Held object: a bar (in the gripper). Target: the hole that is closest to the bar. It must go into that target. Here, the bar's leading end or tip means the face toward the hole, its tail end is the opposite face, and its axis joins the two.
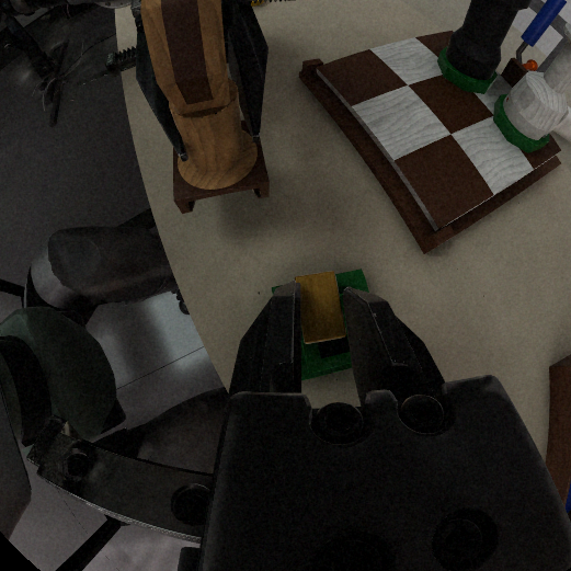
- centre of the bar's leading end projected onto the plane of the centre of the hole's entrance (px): (317,311)
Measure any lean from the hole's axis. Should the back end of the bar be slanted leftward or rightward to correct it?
It should be slanted rightward.
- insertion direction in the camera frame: [-0.10, 0.27, 0.96]
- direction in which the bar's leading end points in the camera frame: [-0.01, 0.32, 0.95]
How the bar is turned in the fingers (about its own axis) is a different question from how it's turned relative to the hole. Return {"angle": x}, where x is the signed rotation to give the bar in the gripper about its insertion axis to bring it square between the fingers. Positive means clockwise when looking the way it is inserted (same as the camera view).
{"angle": 9}
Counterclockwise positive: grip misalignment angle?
+9°
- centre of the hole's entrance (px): (334,327)
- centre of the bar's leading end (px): (318,311)
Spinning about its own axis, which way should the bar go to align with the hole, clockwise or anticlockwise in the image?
It should go anticlockwise.
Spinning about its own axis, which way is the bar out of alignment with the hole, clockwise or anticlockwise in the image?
It's out clockwise.
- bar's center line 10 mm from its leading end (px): (319,307)
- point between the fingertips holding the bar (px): (319,294)
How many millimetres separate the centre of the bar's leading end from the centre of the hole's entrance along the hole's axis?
Can't tell exactly when looking along the axis: probably 0 to 8 mm. A look from the side would help.
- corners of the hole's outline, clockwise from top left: (307,300), (345,292), (360,352), (321,363)
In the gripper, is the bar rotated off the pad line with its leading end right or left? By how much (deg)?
0 degrees
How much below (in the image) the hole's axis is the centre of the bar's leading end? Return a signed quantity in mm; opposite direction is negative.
-6.8
